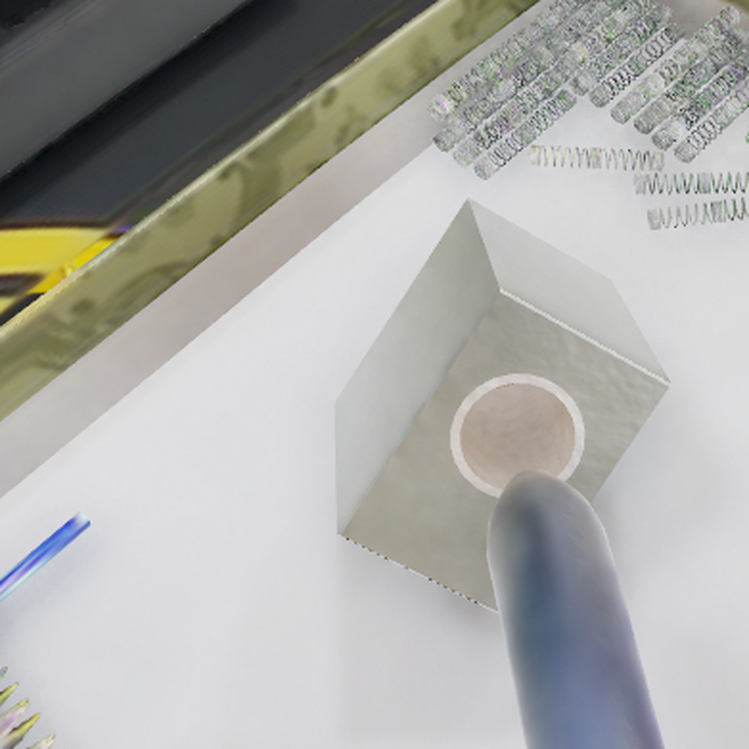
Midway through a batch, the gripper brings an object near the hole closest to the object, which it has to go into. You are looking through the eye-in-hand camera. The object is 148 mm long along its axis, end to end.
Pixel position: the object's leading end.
[532, 492]
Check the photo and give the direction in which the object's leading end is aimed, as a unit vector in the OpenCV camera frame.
[-0.12, -0.21, 0.97]
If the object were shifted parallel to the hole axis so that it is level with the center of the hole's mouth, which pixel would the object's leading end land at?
[506, 404]
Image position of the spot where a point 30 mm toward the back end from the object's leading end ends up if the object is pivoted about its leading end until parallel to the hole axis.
[581, 658]
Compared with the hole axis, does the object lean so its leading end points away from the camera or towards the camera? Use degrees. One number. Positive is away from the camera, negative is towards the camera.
1
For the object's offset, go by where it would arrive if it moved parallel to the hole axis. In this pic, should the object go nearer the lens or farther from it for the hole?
Farther
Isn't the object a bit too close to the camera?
Yes
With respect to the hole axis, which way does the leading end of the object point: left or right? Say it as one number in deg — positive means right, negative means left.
1
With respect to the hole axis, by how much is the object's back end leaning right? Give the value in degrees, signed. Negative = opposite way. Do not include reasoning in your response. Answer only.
-1
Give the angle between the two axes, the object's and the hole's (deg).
2°
